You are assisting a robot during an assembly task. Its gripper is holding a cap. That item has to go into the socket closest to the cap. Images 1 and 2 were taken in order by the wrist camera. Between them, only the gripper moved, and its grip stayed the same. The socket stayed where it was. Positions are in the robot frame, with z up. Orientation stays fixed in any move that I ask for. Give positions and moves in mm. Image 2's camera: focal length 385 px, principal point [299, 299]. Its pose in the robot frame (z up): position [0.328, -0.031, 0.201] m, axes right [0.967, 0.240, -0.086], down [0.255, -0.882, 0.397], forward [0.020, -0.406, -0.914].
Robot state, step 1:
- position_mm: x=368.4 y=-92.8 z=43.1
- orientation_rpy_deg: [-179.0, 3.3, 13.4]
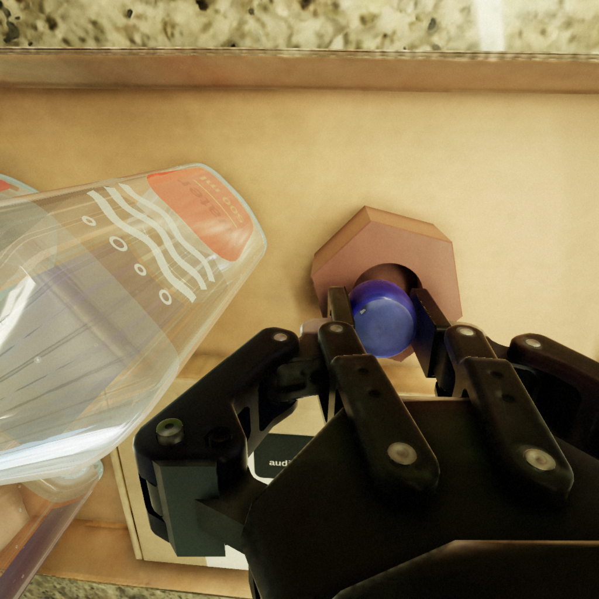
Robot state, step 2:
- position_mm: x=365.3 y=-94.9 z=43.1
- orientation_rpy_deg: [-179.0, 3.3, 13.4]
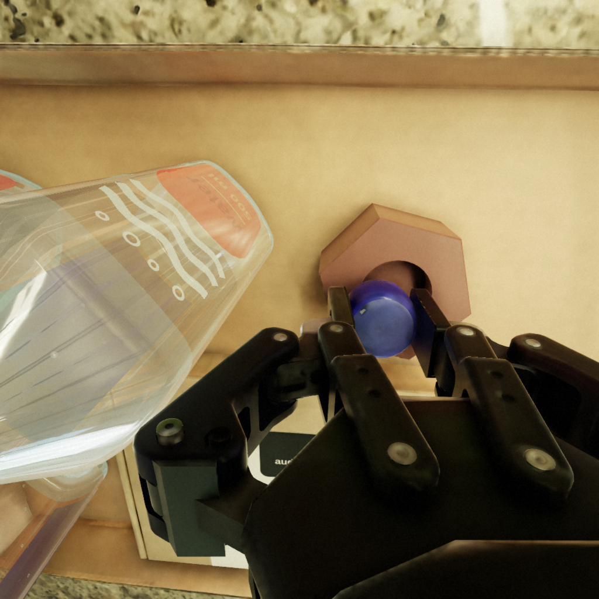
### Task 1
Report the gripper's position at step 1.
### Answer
x=368.4 y=-92.8 z=43.1
